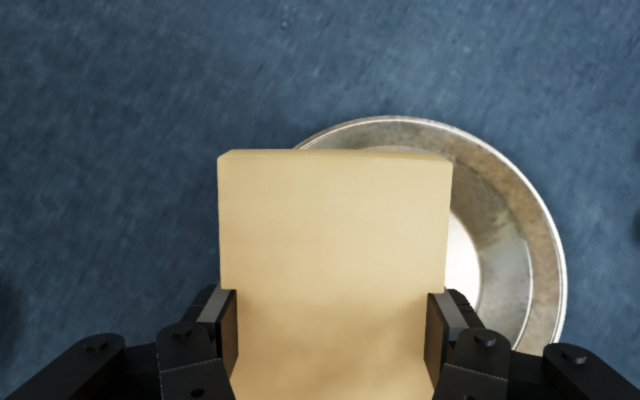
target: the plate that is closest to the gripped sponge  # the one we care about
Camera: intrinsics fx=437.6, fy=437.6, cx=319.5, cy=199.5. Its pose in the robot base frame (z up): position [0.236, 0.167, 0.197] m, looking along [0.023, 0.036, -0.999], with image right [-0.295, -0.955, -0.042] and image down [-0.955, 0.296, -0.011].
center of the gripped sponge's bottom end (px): [331, 291]
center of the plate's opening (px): [394, 283]
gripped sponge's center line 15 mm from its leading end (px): [331, 310]
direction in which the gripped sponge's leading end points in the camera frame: [0.03, -0.20, 0.98]
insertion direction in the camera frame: [0.04, 0.01, 1.00]
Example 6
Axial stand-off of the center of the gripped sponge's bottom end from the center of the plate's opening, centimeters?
Unclear when looking along the axis: probably 0.70 to 2.60 cm. A look from the side would help.
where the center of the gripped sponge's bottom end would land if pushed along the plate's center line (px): [332, 281]
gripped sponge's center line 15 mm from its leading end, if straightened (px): [330, 300]
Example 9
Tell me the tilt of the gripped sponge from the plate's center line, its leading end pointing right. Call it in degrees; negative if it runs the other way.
-1
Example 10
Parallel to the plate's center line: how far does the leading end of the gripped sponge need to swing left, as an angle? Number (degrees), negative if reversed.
-1
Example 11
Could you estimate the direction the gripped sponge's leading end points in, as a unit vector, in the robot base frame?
[0.21, -0.05, -0.98]
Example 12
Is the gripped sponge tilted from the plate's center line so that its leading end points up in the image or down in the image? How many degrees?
up, 12°
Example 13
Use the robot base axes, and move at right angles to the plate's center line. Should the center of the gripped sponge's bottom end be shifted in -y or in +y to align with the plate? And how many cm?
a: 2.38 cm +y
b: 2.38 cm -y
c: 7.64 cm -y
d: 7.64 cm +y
b
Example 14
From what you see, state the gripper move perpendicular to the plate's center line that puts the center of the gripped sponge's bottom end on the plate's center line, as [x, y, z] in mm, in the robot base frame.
[-8.3, -23.8, 0.0]
